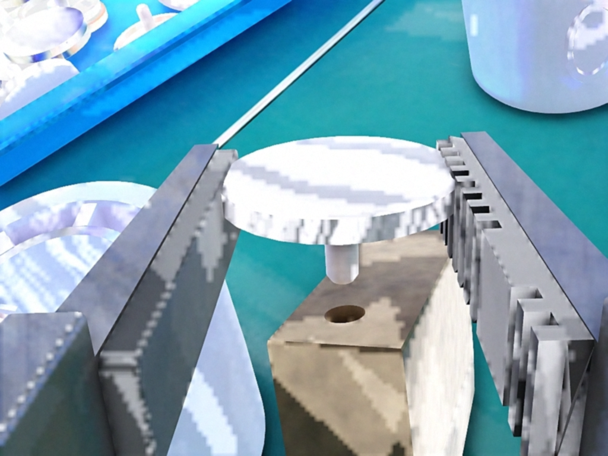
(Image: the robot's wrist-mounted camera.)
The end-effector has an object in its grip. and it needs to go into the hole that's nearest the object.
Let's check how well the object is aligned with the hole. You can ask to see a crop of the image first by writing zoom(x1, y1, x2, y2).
zoom(240, 120, 480, 360)
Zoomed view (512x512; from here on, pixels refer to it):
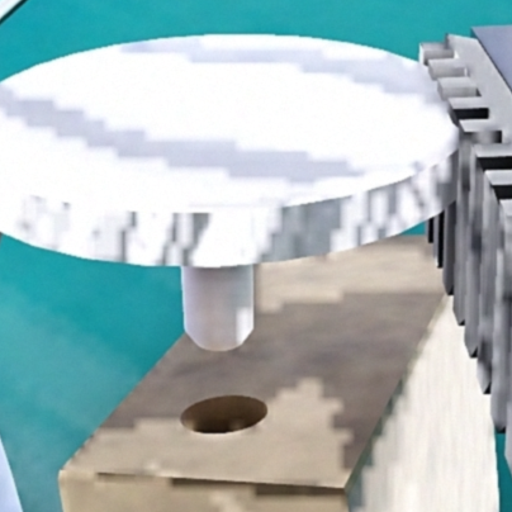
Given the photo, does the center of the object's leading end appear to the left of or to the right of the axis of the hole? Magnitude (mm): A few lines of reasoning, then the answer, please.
Leading end at (219, 339), hole at (223, 414)
Gap along the axis ≈ 4.6 mm
Pushed straight in, it lands at (227, 402)
Its miss has a component of 5.4 px to the right
Scale that way ≈ 14.89 px/mm
Offset = 5.4 / 14.89 = 0.4 mm
Answer: right, 0.4 mm
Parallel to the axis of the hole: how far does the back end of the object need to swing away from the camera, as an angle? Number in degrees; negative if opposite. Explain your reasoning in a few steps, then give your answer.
If it were straight, the object would be seen about 68° from end-on
It's seen about 62° from end-on
Its back end leans 68 - 62 = 6° nearer to the camera, so its leading end points further from the camera
Answer: +6
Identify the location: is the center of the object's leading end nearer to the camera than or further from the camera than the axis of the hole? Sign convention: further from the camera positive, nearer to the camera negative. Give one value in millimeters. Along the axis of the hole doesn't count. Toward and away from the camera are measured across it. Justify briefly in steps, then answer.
Leading end at (219, 339), hole at (223, 414)
Gap along the axis ≈ 4.6 mm
Pushed straight in, it lands at (227, 402)
Its miss has a component of 11.4 px further from the camera
Scale that way ≈ 6.19 px/mm
Offset = 11.4 / 6.19 = 1.8 mm
Answer: +1.8
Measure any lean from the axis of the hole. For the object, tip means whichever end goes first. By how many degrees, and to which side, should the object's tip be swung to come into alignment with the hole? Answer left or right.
5 degrees, right
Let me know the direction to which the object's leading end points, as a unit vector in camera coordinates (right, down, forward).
[0.06, 0.91, 0.40]
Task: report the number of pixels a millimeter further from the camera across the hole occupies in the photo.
6.3
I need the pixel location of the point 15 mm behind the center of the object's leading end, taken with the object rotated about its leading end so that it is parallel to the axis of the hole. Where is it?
(191, 122)
